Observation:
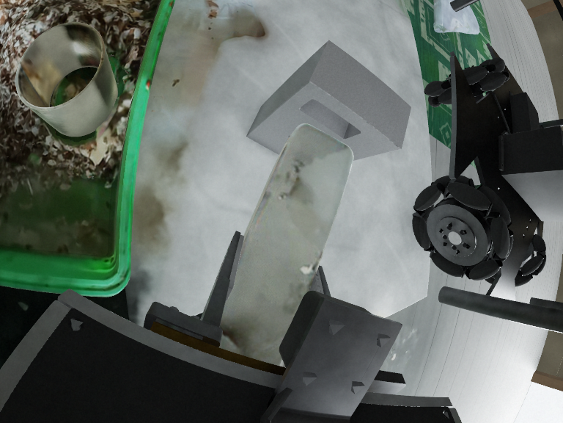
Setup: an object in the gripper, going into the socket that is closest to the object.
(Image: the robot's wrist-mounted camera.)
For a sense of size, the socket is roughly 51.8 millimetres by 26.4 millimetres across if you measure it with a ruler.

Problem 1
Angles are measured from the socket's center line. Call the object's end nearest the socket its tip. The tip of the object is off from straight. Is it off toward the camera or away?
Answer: away
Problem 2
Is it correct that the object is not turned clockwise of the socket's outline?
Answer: Yes
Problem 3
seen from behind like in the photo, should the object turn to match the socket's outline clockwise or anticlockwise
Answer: clockwise
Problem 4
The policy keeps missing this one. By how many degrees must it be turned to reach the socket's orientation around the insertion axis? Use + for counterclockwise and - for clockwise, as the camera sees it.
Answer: -10°
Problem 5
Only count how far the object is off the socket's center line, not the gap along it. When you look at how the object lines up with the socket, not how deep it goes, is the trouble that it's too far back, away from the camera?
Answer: No
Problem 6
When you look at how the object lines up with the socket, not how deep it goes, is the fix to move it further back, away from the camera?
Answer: Yes
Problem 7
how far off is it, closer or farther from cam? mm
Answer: closer, 10.2 mm
